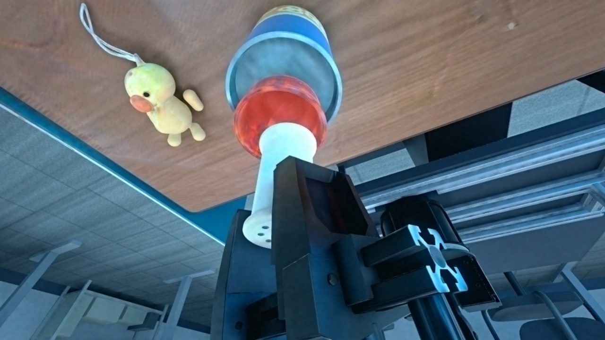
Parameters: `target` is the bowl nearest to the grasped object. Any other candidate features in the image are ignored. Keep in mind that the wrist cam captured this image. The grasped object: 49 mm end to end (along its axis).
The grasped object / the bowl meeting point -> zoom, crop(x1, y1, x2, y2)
crop(210, 40, 380, 210)
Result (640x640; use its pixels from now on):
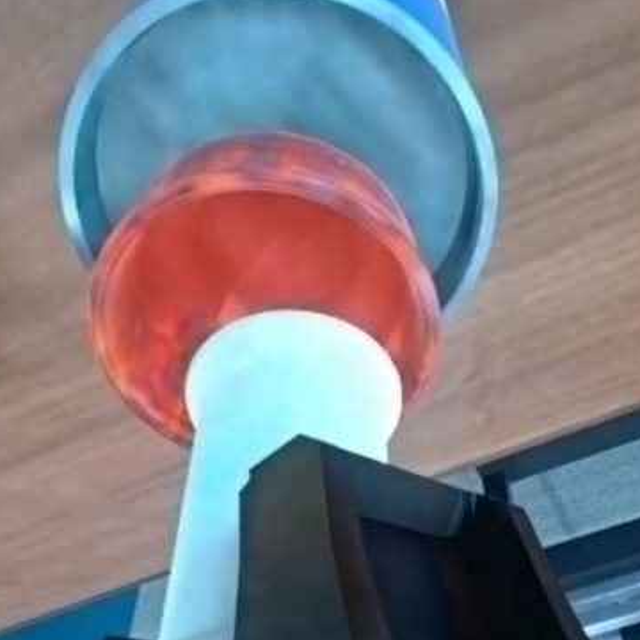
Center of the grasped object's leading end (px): (294, 396)
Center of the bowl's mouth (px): (265, 344)
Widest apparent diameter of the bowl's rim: 322 px
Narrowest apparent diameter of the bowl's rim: 265 px
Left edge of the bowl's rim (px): (103, 326)
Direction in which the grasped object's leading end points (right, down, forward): [0.00, -0.75, 0.66]
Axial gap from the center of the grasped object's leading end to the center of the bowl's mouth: 3 mm
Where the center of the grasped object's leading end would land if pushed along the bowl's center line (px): (295, 383)
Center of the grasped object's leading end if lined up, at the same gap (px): (263, 357)
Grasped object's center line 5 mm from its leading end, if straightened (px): (292, 420)
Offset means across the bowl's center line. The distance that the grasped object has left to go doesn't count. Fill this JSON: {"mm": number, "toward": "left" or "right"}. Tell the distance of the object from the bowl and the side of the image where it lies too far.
{"mm": 5, "toward": "right"}
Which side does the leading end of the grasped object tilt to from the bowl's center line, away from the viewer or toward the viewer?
Toward
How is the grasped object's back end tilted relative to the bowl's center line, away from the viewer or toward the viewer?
Away
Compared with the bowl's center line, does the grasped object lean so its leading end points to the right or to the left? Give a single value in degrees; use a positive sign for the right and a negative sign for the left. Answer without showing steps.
0
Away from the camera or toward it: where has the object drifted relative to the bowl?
Away from it
